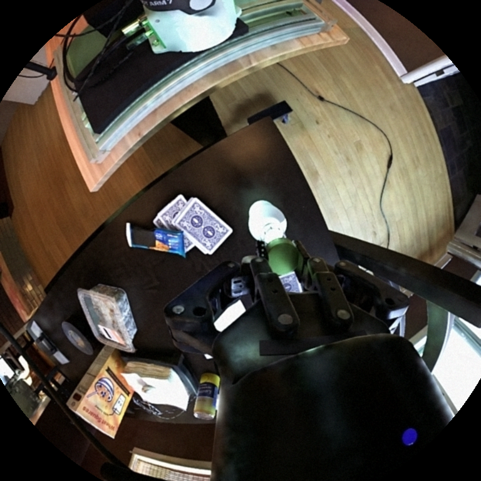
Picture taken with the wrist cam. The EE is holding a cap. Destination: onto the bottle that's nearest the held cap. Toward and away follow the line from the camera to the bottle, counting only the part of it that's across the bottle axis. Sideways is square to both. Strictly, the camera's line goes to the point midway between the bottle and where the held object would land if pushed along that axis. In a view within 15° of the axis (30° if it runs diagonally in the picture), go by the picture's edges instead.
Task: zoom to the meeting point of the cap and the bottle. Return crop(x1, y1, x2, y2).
crop(220, 200, 320, 300)
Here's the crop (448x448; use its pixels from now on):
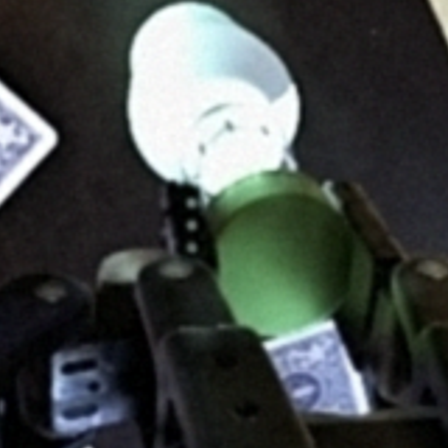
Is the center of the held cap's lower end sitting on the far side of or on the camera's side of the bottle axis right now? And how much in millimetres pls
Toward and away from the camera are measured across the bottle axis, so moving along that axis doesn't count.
4.2 mm to the far side
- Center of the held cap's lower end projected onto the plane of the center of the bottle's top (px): (250, 197)
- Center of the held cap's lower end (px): (267, 236)
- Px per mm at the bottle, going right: 4.7
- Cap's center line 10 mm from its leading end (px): (277, 256)
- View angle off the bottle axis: 19 degrees
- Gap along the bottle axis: 23.6 mm
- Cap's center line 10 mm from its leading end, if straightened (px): (276, 256)
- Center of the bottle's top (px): (246, 178)
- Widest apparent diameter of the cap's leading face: 145 px
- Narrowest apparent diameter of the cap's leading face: 132 px
